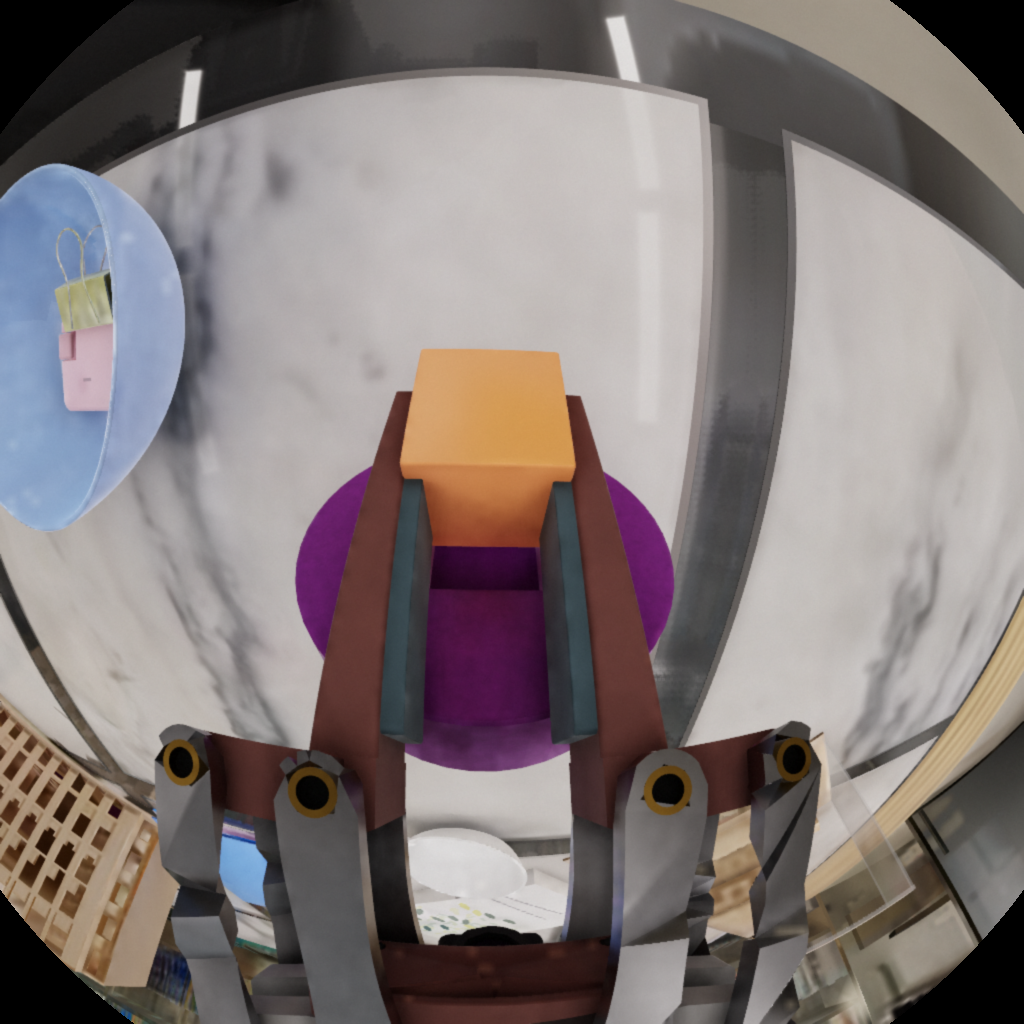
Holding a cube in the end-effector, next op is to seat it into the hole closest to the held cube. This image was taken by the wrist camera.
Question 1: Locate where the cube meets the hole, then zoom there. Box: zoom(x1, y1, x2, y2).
zoom(250, 280, 650, 680)
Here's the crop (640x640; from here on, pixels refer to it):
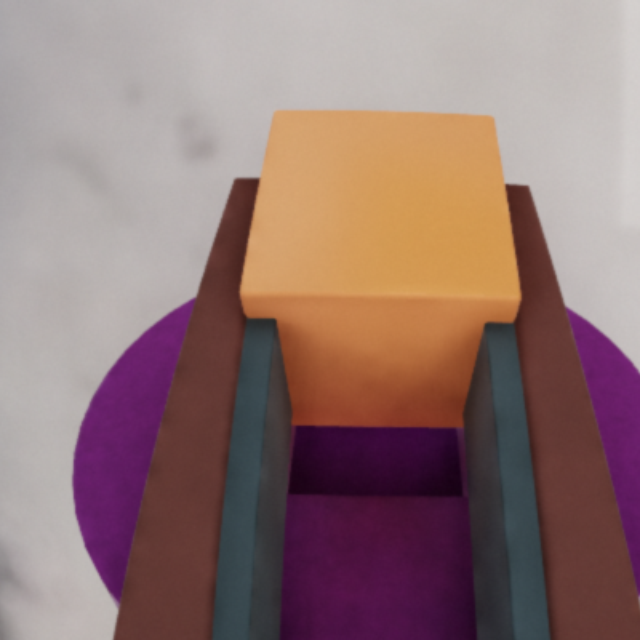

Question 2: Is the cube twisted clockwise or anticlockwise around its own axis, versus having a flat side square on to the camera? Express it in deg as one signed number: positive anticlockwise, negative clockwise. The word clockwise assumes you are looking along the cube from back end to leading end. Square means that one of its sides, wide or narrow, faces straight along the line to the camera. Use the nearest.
1

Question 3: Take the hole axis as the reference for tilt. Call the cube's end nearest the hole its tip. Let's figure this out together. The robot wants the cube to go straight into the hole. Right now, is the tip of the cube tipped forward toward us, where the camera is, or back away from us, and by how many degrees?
Back away from us, 16 degrees.

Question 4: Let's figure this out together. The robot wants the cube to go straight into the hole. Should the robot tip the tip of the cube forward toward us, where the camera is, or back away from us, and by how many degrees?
Forward toward us, 16 degrees.
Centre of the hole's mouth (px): (376, 415)
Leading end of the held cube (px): (377, 333)
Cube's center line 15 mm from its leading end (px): (380, 262)
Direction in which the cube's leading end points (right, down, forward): [-0.06, 0.54, 0.84]
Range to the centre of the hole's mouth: 10.8 cm
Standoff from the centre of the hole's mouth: 1.6 cm
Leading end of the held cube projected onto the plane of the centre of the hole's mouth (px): (376, 414)
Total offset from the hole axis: 0.0 cm
